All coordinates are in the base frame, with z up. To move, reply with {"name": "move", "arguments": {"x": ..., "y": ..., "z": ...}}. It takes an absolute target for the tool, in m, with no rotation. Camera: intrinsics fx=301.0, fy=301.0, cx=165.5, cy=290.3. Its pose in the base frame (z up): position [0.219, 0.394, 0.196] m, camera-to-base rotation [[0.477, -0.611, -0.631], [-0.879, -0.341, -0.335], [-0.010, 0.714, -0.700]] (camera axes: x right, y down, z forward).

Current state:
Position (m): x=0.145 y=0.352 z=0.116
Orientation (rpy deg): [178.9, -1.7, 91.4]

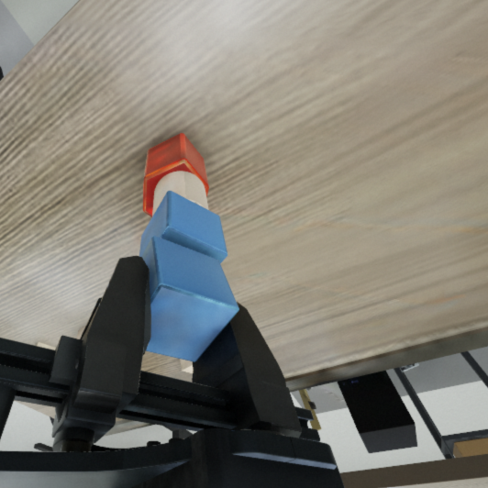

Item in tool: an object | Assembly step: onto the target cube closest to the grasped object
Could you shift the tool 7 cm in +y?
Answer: {"name": "move", "arguments": {"x": 0.145, "y": 0.422, "z": 0.116}}
